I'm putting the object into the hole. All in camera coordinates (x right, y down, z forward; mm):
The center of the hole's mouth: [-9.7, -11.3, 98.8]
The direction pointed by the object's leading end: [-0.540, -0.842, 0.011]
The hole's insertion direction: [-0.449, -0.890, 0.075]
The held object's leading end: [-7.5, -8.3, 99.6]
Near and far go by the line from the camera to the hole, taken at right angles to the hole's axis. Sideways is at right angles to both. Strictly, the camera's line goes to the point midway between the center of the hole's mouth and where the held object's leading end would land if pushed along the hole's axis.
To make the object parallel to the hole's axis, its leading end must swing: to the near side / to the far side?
far side
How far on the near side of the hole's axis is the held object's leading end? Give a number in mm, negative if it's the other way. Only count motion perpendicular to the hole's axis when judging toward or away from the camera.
-1
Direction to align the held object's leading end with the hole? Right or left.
left
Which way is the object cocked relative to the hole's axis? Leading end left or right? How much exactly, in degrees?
left, 6 deg
